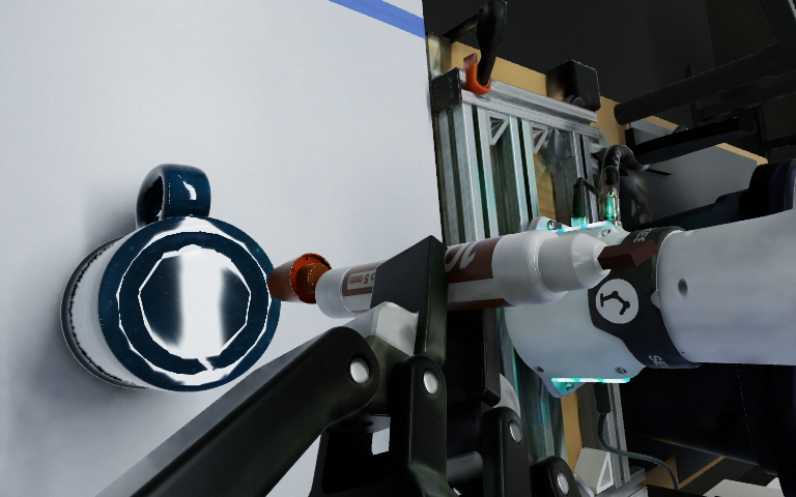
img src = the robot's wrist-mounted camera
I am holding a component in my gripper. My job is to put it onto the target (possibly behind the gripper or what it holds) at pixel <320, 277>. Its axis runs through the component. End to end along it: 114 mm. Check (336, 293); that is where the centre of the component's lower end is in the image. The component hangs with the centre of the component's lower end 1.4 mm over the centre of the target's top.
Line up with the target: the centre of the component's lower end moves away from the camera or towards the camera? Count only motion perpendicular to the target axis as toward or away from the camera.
towards

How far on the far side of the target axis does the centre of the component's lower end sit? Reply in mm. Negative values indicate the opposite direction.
4.9

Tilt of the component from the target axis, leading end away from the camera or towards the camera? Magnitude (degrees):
away, 1°

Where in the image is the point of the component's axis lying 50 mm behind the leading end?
(429, 281)

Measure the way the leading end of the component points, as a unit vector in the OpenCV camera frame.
[-0.63, 0.14, 0.77]

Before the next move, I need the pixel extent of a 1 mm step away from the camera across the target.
2.4

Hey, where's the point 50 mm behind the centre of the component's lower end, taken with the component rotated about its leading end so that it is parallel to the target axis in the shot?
(431, 281)

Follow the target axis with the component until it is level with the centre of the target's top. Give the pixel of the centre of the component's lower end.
(334, 294)

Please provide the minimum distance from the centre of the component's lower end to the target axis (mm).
8.5 mm
